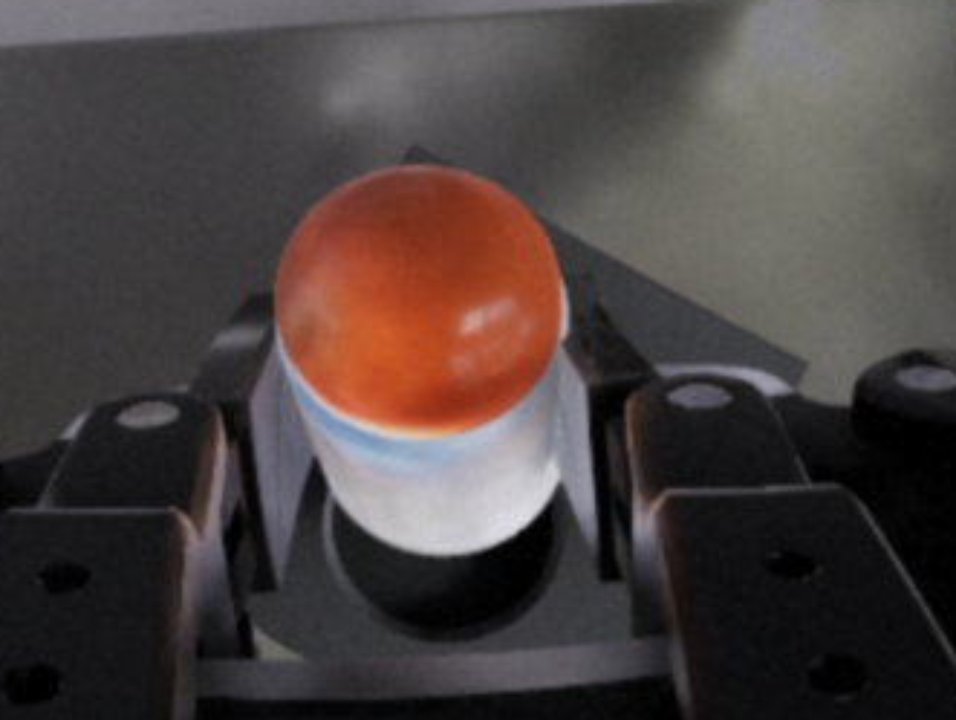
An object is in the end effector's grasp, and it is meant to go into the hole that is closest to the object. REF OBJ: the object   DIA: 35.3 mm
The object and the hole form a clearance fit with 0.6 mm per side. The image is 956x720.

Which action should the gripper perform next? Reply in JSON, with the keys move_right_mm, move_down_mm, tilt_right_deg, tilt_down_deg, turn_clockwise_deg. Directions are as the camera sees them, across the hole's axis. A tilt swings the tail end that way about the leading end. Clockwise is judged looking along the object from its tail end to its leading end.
{"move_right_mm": 0.3, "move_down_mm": 13.2, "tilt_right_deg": 4, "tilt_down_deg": 16, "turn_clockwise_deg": 0}
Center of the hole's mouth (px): [443, 528]
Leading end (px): [443, 443]
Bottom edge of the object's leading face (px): [439, 557]
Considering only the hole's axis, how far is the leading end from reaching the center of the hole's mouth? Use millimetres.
Hard to tell when looking along the axis: probably 0 to 10 mm. A look from the side would settle it.
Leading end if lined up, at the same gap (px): [444, 530]
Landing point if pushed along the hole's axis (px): [442, 444]
